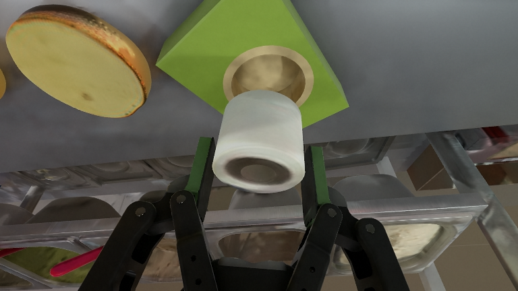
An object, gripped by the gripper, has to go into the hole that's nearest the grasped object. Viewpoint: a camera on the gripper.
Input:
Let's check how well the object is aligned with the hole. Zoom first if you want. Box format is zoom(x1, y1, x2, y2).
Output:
zoom(120, 0, 340, 220)
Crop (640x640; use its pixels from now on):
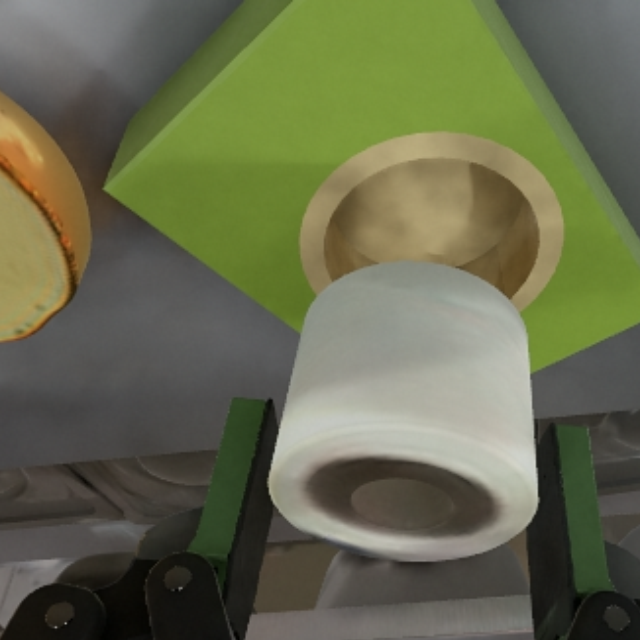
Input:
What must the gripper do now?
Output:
Tilt the object's tail end 5.4° right, pivoting on its leading end. Shift the object 6.4 mm right. Then push it straight in.
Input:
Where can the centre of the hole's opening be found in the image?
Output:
(431, 255)
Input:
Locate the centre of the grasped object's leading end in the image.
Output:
(414, 347)
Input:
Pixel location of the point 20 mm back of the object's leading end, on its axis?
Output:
(409, 408)
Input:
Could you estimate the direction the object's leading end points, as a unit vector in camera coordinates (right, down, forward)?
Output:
[0.07, -0.80, 0.60]
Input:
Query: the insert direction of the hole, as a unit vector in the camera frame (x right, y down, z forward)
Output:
[-0.03, -0.82, 0.58]
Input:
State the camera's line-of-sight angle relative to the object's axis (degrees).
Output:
46.6
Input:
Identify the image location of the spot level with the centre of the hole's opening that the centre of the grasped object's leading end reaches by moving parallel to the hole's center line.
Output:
(409, 254)
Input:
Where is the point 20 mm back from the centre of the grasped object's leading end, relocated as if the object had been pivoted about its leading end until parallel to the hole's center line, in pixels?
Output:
(417, 409)
